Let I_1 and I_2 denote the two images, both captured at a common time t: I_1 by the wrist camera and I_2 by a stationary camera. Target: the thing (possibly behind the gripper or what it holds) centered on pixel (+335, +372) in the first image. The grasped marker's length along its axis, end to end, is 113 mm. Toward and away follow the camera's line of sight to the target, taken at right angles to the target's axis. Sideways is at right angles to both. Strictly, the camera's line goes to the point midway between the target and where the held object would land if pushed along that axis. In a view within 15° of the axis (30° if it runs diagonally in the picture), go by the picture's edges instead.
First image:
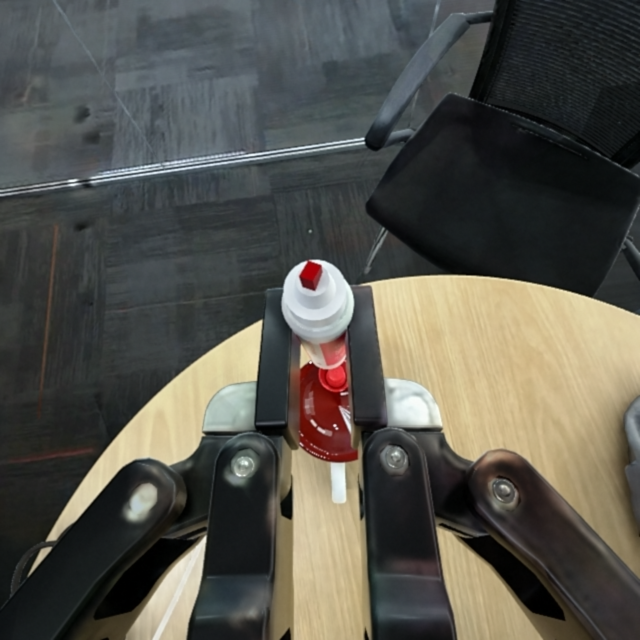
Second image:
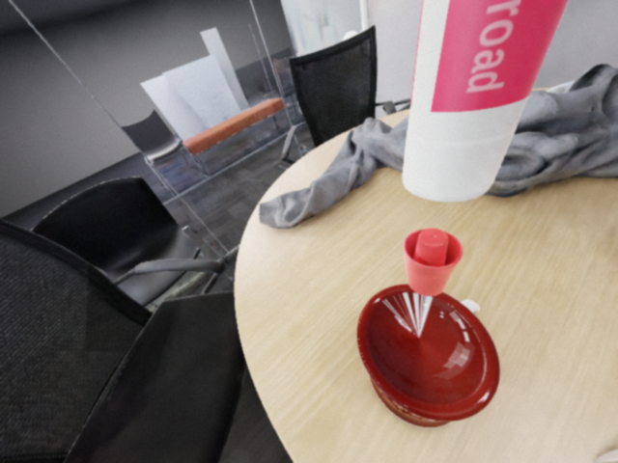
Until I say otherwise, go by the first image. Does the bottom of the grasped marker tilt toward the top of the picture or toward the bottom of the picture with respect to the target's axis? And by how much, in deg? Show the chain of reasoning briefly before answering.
Bottom at (327, 349)
50 mm back along its center line: (323, 331)
If it were straight, that would be at (323, 316)
The difference has a component of 15.0 px toward the bottom of the picture
At about 2.81 px/mm, that's 15.0 / 2.81 = 5.3 mm
Its top leans asin(5.3 / 50) = 6° that way, so its bottom points toward the top of the picture
Answer: 6° up
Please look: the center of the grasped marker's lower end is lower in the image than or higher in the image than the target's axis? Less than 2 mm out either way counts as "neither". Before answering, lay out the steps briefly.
Bottom at (327, 349), target at (335, 372)
Gap along the axis ≈ 27.3 mm
Pushed straight on, it lands at (329, 361)
Its miss has a component of 11.1 px toward the top of the picture
Scale that way ≈ 1.83 px/mm
Offset = 11.1 / 1.83 = 6.1 mm
Answer: Higher
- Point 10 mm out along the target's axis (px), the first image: (335, 369)
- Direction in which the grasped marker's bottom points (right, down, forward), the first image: [0.05, 0.20, 0.98]
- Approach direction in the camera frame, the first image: [0.05, 0.31, 0.95]
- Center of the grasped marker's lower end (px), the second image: (442, 181)
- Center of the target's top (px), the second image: (433, 236)
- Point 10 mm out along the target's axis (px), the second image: (437, 215)
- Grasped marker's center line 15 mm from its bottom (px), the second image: (460, 111)
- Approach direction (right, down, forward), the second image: [0.28, 0.69, 0.67]
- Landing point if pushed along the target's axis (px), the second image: (430, 251)
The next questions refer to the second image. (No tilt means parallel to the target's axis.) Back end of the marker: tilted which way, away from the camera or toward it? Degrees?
Away from the camera, 5°
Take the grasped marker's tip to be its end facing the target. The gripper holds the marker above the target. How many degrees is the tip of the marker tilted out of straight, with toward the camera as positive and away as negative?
+5°
